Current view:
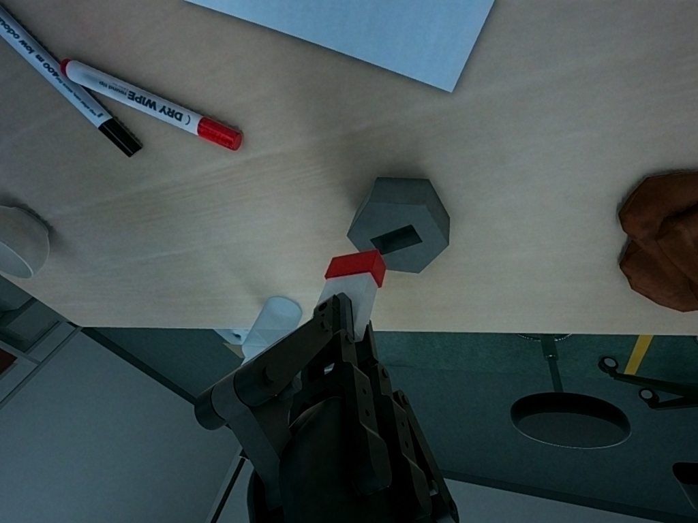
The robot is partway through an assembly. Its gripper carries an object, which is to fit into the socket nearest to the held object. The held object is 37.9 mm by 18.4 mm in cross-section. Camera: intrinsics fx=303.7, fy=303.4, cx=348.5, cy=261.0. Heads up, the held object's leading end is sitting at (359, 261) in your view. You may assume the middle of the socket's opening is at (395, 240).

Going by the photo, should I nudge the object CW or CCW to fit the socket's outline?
Nudge it 9° CCW.
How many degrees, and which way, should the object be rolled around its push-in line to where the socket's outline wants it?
9° counterclockwise.
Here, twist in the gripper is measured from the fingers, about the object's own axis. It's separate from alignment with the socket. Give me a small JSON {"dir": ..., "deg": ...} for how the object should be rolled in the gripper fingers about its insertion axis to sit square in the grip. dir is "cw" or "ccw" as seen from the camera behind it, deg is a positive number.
{"dir": "ccw", "deg": 13}
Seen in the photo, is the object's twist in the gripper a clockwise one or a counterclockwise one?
It's a clockwise twist.
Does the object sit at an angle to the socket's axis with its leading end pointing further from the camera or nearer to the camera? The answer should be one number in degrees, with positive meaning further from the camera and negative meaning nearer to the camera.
1
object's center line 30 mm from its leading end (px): (349, 292)
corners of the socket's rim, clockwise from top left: (369, 239), (411, 224), (422, 242), (381, 255)
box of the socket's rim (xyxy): [369, 224, 422, 255]
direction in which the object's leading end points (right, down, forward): [0.25, -0.68, 0.69]
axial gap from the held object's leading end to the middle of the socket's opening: 35 mm
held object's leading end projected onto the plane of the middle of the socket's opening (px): (368, 232)
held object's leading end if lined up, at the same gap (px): (388, 270)
